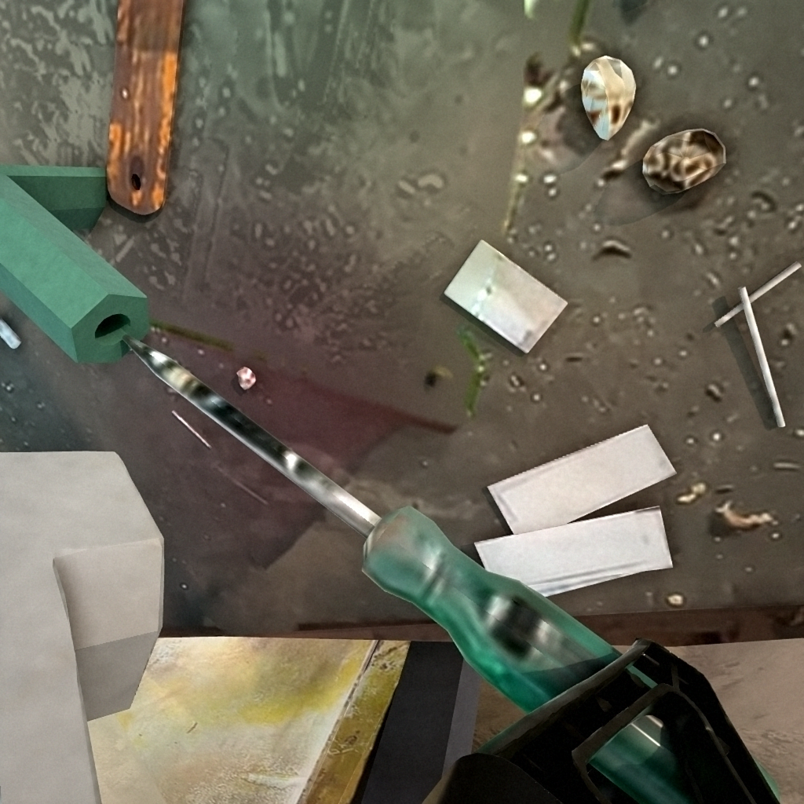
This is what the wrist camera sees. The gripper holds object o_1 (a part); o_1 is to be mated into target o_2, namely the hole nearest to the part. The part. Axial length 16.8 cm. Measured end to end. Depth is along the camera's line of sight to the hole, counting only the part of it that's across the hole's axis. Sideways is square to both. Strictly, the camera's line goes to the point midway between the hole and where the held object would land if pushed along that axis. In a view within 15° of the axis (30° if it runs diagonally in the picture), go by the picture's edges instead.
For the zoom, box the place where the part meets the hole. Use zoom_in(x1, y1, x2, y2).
zoom_in(70, 270, 220, 420)
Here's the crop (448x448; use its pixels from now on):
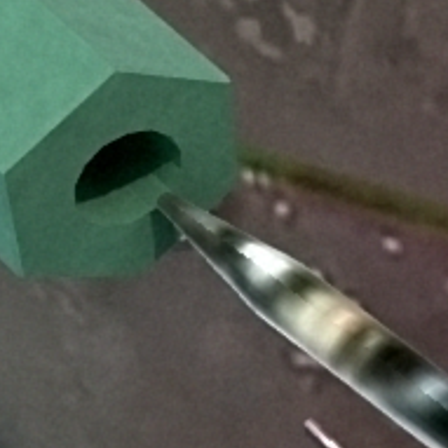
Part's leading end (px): (164, 200)
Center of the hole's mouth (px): (129, 178)
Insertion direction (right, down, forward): [-0.75, -0.60, 0.27]
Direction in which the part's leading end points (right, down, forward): [-0.80, -0.55, 0.26]
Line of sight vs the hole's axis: 50°
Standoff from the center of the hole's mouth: 1.1 mm
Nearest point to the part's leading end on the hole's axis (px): (137, 186)
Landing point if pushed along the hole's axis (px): (156, 192)
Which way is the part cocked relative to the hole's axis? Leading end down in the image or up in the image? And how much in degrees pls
Down, 4°
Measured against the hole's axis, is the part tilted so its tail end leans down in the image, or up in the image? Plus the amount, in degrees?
Up, 4°
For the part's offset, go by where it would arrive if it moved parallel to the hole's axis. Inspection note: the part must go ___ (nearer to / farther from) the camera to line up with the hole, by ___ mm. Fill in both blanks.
Nearer to, 3.4 mm
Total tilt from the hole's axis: 4°
